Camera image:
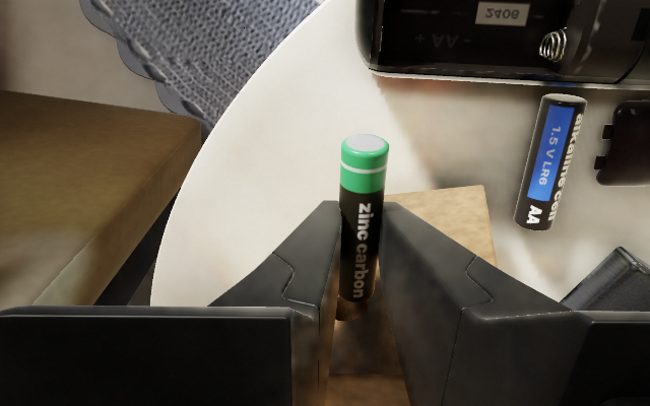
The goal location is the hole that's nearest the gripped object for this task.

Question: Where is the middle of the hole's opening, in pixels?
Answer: (348, 306)

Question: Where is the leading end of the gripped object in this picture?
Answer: (354, 292)

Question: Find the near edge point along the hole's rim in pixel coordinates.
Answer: (351, 320)

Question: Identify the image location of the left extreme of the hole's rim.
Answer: (328, 311)

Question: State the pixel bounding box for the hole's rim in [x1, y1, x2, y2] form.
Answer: [328, 293, 369, 321]

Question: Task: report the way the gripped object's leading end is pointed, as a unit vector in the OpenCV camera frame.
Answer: [-0.02, 0.83, 0.55]

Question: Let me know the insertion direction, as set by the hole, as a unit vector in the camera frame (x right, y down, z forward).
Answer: [0.23, 0.87, 0.43]

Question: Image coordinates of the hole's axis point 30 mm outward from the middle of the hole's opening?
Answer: (322, 210)

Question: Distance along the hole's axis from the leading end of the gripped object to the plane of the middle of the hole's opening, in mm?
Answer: 3.0 mm

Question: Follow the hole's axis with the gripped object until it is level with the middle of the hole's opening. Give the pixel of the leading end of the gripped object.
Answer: (356, 301)

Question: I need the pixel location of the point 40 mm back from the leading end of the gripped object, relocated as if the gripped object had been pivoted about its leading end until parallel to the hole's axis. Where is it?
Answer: (319, 155)

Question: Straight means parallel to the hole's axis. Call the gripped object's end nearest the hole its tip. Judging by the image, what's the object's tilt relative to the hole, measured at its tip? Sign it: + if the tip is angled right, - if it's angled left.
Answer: -13.2°

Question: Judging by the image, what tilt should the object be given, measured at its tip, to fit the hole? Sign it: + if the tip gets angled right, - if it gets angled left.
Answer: 13.2°

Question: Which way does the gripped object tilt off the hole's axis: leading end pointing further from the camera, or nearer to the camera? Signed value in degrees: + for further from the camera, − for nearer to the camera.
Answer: 8.7

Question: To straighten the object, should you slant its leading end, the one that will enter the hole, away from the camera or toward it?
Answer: toward

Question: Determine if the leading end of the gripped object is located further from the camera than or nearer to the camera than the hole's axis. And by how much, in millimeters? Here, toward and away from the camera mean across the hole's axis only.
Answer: Further, 1.3 mm

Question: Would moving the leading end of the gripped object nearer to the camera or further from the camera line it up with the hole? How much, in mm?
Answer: Nearer, 1.3 mm
